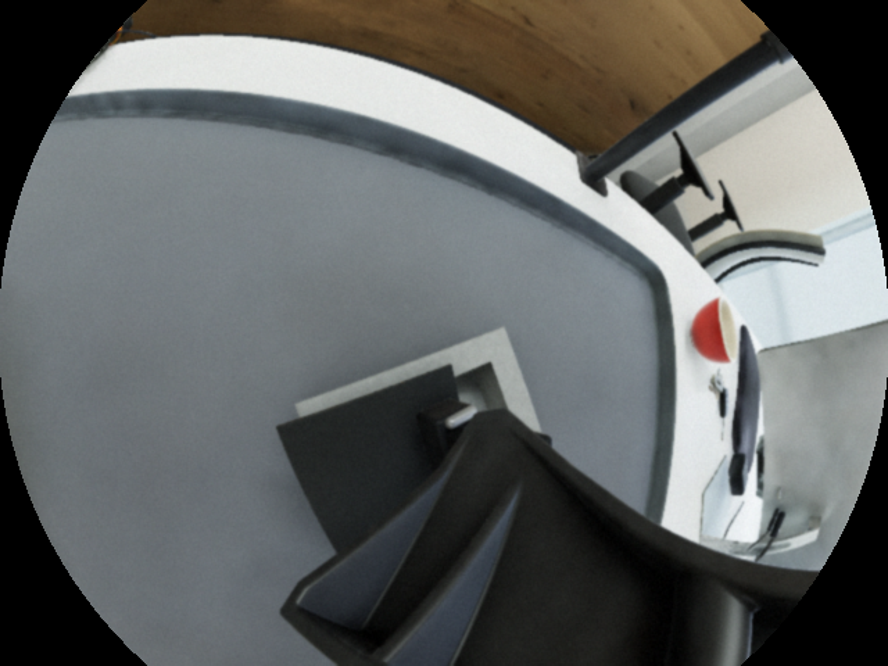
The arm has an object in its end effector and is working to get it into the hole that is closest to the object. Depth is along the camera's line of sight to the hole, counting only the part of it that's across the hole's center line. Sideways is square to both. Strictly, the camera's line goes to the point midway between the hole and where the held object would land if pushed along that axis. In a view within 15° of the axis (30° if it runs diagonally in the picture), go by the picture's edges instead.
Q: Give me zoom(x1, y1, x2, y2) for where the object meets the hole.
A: zoom(90, 126, 630, 666)
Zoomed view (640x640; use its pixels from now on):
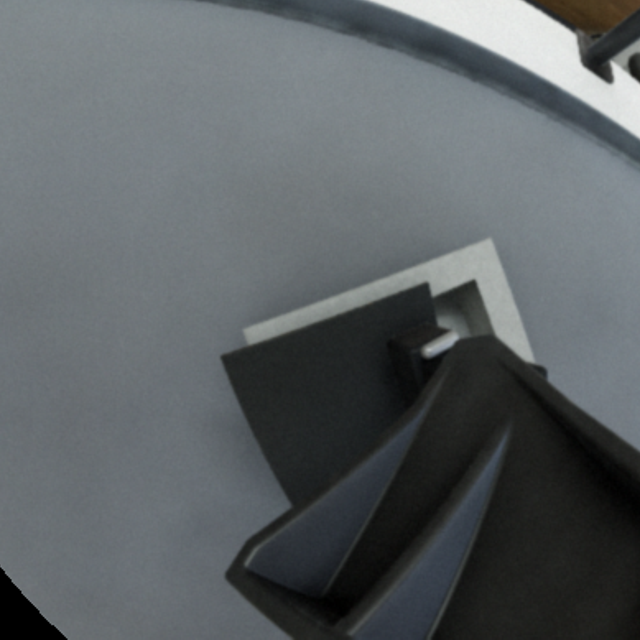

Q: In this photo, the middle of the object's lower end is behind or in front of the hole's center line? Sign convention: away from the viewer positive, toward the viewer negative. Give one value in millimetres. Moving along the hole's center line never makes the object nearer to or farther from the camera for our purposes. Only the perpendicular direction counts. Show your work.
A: Leading end at [357, 400], hole at [427, 385]
Gap along the axis ≈ 11.3 mm
Pushed straight in, it lands at [350, 393]
Its miss has a component of 62.9 px toward the viewer
Scale that way ≈ 2.55 px/mm
Offset = 62.9 / 2.55 = 24.7 mm
=> -24.7

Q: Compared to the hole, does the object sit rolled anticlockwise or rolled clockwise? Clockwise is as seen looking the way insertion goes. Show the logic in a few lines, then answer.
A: Across its leading end, its midline runs from [257, 442] to [442, 358]
Matched to the hole, that would run from [259, 445] to [442, 355]
So it's rolled about 2° clockwise
=> clockwise

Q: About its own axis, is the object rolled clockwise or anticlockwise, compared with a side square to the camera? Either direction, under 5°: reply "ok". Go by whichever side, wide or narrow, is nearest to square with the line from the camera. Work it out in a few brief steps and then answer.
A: Across its leading end, its midline runs from [257, 442] to [442, 358]
Square to the camera, that would run from [287, 475] to [425, 322]
So it's rolled about 27° clockwise
=> clockwise

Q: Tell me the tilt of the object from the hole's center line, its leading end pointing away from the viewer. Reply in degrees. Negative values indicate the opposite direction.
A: -15

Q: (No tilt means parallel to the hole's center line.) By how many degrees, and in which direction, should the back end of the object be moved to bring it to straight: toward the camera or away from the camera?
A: 15°, toward the camera

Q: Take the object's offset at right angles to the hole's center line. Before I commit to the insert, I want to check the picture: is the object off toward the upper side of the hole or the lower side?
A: It's off toward the lower side in the picture.

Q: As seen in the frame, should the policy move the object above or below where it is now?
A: Above

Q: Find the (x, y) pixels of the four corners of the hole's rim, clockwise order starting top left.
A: [306, 348], [475, 278], [520, 406], [374, 492]

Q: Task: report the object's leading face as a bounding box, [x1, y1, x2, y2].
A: [219, 281, 456, 507]

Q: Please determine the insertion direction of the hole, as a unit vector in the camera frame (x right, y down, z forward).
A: [-0.39, 0.20, 0.90]

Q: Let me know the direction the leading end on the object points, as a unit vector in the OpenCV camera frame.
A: [-0.55, 0.00, 0.83]

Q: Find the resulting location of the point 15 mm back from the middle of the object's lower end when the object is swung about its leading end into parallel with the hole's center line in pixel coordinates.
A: [369, 410]
